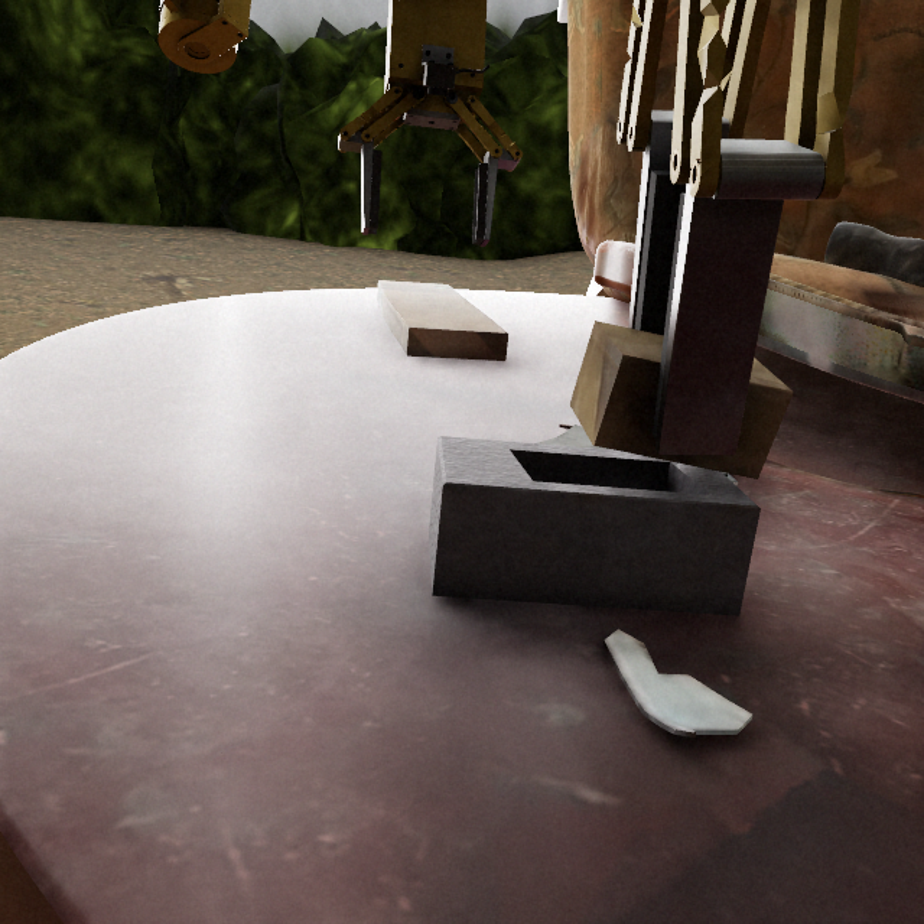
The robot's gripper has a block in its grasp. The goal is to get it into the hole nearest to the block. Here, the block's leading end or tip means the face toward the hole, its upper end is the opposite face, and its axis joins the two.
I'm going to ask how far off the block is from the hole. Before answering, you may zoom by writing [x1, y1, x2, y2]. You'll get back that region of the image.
[440, 210, 890, 660]
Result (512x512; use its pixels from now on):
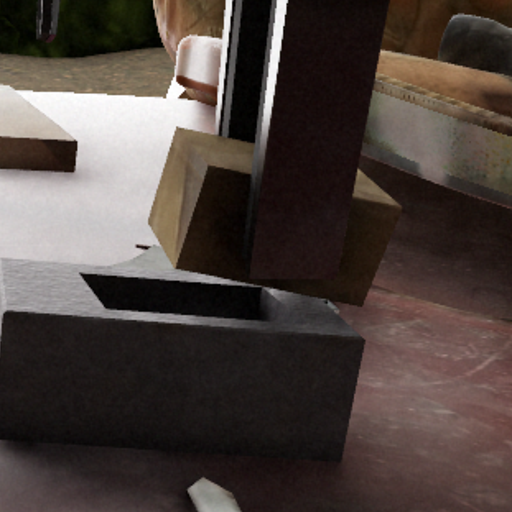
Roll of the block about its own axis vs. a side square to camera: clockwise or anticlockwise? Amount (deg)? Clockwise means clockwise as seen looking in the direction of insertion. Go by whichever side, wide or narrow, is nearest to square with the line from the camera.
19 deg anticlockwise
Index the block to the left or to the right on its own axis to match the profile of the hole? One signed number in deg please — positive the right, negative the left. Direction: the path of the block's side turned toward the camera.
1
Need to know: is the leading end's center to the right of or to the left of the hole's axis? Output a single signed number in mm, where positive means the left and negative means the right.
-14.4
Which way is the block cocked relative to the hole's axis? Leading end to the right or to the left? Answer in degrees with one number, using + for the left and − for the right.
9
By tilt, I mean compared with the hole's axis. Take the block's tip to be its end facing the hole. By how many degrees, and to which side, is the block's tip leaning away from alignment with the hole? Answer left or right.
9 degrees, left
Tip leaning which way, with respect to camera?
Away from the camera.
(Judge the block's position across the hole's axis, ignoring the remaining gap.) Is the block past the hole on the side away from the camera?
Yes
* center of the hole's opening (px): (188, 297)
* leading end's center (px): (250, 263)
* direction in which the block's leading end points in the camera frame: [-0.23, 0.88, 0.42]
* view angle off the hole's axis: 74 deg
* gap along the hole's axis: 8.7 mm
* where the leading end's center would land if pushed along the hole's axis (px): (245, 294)
